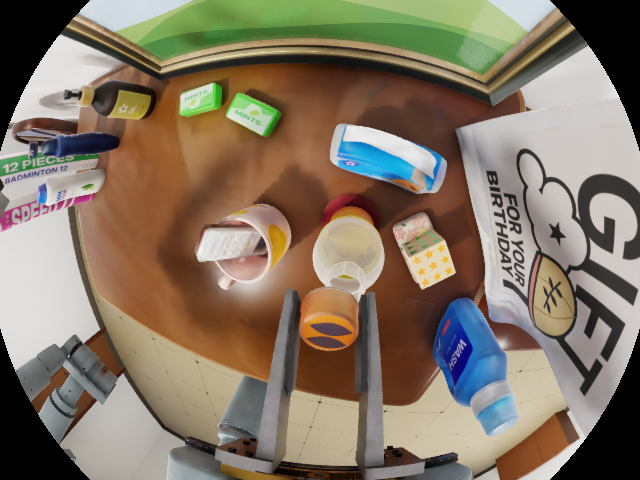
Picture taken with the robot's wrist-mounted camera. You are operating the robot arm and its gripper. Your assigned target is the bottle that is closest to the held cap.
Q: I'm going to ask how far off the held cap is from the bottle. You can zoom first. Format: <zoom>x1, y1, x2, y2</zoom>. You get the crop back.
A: <zoom>260, 240, 390, 370</zoom>
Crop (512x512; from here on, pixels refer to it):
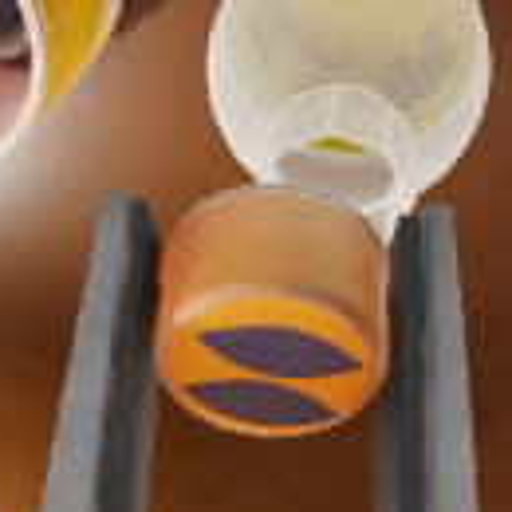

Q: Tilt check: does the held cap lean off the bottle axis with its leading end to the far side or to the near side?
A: near side

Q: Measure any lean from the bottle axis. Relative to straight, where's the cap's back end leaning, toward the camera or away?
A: It's leaning away from the camera.

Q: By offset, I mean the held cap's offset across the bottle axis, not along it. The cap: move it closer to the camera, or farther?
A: Farther

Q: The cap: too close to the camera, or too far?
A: Too close

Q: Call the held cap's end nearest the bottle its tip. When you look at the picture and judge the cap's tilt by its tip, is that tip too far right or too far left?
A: The tip is too far left.

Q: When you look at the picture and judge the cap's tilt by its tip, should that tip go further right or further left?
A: The tip should go further right.
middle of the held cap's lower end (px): (275, 272)
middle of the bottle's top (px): (333, 200)
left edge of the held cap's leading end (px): (162, 259)
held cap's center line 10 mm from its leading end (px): (272, 318)
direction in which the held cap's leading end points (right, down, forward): [0.07, -0.41, 0.91]
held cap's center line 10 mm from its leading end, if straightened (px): (267, 312)
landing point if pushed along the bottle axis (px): (292, 187)
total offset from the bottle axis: 7.5 mm
